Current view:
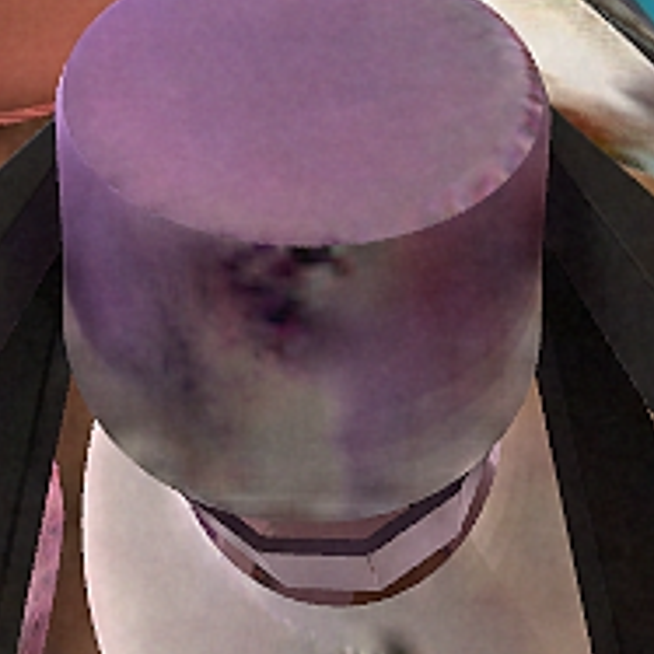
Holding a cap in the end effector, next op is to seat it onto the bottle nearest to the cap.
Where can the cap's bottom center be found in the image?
[299, 283]

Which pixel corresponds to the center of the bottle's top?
[314, 329]

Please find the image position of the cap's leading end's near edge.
[395, 514]

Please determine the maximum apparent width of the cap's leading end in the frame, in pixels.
476

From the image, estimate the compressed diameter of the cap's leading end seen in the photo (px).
397

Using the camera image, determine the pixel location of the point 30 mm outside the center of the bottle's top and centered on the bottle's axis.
[283, 226]

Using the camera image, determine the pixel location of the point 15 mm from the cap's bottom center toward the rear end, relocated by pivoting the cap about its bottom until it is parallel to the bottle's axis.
[283, 226]

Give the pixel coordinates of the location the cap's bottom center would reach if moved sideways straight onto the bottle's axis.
[300, 283]

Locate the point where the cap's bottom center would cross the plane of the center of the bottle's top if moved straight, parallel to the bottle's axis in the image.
[313, 329]

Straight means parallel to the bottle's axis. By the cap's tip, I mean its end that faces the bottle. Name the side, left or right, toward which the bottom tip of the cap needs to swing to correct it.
right

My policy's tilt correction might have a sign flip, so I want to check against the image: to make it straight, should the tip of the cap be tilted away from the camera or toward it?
The tip should be tilted away from the camera.

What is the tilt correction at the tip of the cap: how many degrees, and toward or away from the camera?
22° away from the camera
